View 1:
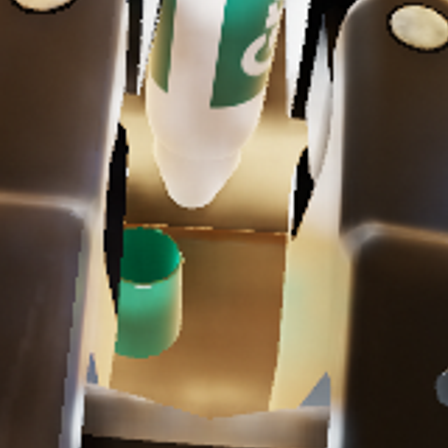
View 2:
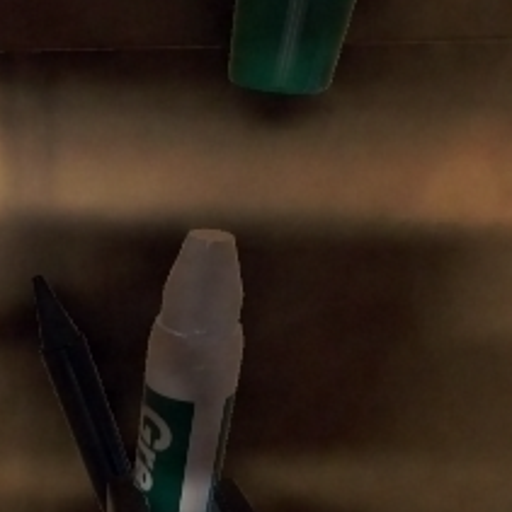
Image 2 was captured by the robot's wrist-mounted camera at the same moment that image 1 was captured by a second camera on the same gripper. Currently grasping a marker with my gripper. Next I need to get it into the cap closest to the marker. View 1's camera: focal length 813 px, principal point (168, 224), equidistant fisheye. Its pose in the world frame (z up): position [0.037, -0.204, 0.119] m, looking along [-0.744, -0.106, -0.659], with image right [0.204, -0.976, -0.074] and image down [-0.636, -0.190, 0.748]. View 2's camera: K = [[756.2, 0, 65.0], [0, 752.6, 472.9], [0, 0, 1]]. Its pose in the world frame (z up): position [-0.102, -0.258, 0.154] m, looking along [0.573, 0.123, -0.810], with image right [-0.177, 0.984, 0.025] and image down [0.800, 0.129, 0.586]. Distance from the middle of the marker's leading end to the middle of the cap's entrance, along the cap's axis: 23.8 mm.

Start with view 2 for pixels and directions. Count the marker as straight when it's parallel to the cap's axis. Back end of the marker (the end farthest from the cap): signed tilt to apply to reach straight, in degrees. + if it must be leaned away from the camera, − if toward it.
6°
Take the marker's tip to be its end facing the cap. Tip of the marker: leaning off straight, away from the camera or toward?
Away
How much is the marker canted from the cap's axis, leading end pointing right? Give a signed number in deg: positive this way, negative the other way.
-2
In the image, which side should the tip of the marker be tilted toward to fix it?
Right
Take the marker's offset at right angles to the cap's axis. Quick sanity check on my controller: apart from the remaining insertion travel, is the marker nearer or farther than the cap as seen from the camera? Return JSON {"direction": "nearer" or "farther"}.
{"direction": "nearer"}
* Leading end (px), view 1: (191, 189)
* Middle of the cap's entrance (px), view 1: (142, 254)
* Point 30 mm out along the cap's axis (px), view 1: (151, 140)
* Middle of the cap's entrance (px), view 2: (278, 82)
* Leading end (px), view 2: (211, 234)
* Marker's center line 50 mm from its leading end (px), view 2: (177, 472)
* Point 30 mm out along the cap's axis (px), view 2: (242, 258)
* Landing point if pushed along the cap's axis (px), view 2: (236, 86)
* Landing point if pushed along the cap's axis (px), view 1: (179, 277)
